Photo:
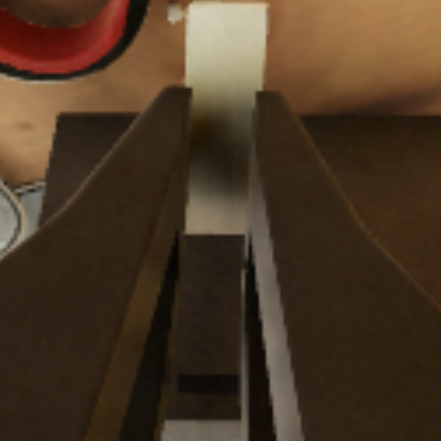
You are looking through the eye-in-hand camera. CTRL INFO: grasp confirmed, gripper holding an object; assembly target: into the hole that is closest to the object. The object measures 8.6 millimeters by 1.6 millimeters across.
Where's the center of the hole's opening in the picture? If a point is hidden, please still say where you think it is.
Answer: (214, 384)

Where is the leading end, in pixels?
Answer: (215, 231)

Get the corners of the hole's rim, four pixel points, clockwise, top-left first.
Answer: (176, 374), (252, 375), (252, 394), (174, 393)

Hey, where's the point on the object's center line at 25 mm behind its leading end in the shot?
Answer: (224, 44)

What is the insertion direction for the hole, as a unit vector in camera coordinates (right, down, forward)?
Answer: [0.02, 0.76, 0.65]

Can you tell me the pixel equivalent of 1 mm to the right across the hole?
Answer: 8.2

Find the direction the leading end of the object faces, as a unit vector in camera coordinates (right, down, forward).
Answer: [-0.04, 0.90, 0.43]

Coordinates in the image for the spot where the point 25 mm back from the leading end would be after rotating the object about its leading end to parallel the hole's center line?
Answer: (208, 83)

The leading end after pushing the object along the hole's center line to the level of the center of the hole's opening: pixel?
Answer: (220, 321)

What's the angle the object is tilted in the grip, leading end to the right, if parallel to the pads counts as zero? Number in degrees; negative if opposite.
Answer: 1

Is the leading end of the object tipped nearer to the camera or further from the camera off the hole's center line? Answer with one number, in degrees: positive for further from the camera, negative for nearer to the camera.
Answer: -15

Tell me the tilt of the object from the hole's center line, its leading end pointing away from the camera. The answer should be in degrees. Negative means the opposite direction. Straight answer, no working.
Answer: -15

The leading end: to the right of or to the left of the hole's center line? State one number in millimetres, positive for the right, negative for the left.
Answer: 1.2

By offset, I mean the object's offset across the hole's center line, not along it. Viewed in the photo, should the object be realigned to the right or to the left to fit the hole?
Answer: Left

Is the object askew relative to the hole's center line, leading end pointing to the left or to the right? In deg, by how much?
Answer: left, 5 degrees

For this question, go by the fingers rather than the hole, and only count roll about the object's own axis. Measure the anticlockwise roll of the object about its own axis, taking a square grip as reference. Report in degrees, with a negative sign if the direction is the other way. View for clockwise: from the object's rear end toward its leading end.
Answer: 1

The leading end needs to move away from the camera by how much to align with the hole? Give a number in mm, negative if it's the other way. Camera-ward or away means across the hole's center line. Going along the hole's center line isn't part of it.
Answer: -8.4

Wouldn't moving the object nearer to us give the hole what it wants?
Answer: Yes
